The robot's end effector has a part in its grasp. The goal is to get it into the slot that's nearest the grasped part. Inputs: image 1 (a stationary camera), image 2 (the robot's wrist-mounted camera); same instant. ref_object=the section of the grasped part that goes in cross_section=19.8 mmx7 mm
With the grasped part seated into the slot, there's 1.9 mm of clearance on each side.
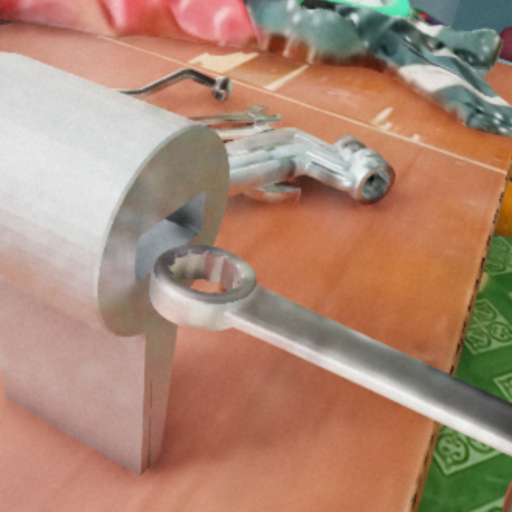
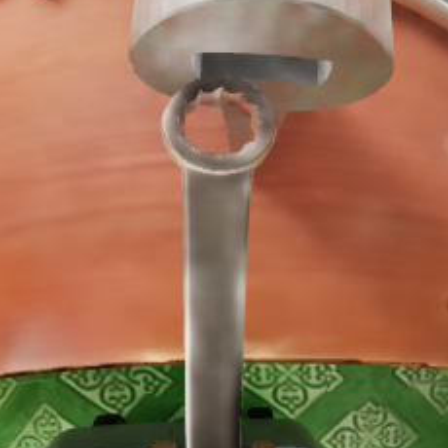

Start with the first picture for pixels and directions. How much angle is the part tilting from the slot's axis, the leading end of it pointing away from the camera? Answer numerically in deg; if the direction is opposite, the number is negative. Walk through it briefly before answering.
If it were straight, the part would be seen about 64° from end-on
It's seen about 65° from end-on
Its back end leans 65 - 64 = 1° farther from the camera, so its leading end points closer to the camera
Final answer: -1
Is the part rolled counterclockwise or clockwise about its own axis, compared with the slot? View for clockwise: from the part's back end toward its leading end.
clockwise
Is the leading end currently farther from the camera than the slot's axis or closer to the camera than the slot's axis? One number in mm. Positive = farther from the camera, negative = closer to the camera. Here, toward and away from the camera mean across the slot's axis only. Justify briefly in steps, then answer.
The first picture: leading end at (159, 265), slot at (172, 234)
The second picture: leading end at (220, 81), slot at (261, 67)
Let g be the gap along the axis, d the offset away from the first picture's camera, and s the offset downward in the first picture
s ≈ 6.4 mm
In the first picture it looks 0.2 mm out along the axis: 0.9 g + 0.44 d - 0.01 s = 0.2
In the second picture it looks -7.1 mm across the axis (right is positive): 0.73 d - 0.69 s = -7.1
Solving: g = 2.1 mm, d = -3.7 mm
Final answer: -3.7
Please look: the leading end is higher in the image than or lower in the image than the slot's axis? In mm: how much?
lower, 6.4 mm
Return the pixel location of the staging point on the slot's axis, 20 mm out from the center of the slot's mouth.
(259, 273)
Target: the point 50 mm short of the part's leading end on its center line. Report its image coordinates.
(402, 378)
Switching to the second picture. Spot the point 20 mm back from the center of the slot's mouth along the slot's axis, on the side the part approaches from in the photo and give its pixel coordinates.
(257, 164)
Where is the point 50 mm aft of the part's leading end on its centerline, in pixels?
(213, 340)
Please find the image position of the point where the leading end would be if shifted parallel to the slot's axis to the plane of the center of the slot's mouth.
(220, 72)
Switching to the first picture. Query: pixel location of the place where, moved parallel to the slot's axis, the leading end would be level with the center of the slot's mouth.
(150, 260)
